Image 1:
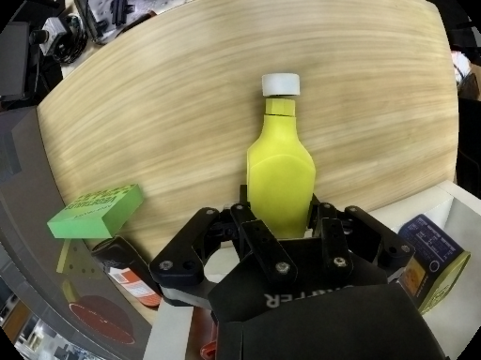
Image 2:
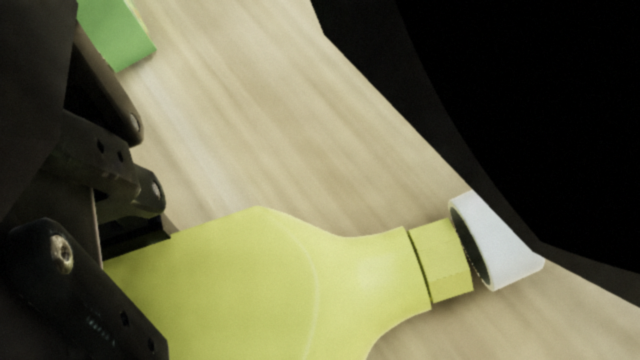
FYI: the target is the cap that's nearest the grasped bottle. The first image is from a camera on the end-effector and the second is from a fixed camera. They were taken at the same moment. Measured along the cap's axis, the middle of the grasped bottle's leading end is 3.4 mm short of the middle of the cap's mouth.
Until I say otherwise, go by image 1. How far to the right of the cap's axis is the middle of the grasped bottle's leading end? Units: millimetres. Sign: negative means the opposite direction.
-0.6
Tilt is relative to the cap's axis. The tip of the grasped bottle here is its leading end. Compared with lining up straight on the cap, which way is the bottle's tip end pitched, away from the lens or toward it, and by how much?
Away from the lens, 4°
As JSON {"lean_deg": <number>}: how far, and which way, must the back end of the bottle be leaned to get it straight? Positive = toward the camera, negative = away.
{"lean_deg": -4}
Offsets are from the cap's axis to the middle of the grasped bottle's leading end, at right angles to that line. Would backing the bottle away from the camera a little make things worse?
Yes
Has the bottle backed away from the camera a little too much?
Yes
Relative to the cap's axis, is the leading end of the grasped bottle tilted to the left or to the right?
Right
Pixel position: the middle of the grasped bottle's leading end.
[281, 99]
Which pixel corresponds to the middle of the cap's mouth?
[281, 95]
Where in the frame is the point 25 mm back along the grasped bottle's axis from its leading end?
[279, 132]
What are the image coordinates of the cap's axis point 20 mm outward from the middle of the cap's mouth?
[282, 122]
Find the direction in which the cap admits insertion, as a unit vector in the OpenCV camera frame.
[-0.08, -0.92, -0.38]
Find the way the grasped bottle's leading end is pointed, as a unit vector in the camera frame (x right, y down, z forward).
[0.02, -0.94, -0.34]
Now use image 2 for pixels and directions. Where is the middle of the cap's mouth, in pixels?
[470, 245]
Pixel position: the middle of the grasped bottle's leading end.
[458, 253]
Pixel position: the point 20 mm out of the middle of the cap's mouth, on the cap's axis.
[402, 277]
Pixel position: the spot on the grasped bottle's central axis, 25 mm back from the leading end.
[371, 282]
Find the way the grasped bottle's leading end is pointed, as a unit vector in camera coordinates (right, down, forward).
[0.95, -0.32, -0.02]
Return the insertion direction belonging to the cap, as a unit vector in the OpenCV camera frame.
[0.90, -0.43, -0.01]
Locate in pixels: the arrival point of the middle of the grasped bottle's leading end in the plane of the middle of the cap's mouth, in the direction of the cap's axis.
[470, 248]
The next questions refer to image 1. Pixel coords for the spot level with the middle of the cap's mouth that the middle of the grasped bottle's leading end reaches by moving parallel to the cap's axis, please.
[280, 95]
